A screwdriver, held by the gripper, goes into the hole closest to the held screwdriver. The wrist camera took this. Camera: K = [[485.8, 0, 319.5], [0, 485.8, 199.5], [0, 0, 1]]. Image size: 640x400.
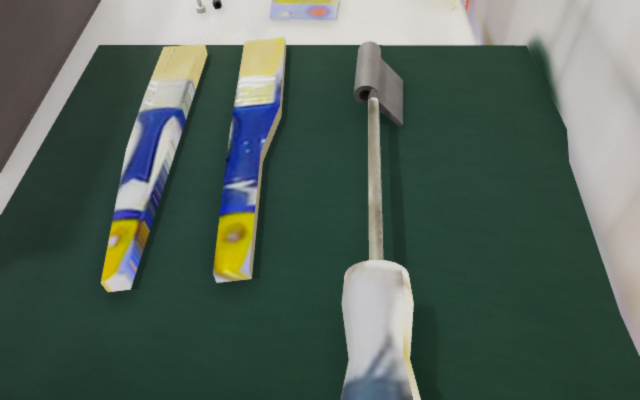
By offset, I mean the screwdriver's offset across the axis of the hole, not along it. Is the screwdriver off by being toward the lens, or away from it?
Toward the lens, 6 mm.

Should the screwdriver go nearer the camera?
No

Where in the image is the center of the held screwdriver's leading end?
(373, 90)

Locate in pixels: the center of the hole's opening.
(366, 95)

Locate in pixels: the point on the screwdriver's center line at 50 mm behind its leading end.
(375, 153)

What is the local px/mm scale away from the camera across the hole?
1.4

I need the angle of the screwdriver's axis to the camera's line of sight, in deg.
38.3°

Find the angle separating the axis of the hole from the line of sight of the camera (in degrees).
38.9°

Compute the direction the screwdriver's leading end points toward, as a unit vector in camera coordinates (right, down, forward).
[0.05, -0.78, 0.63]

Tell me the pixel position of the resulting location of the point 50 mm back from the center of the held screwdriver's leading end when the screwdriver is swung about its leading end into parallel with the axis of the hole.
(368, 153)

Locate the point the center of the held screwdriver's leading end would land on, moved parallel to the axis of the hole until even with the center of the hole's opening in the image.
(373, 87)

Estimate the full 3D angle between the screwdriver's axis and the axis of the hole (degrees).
3.7°
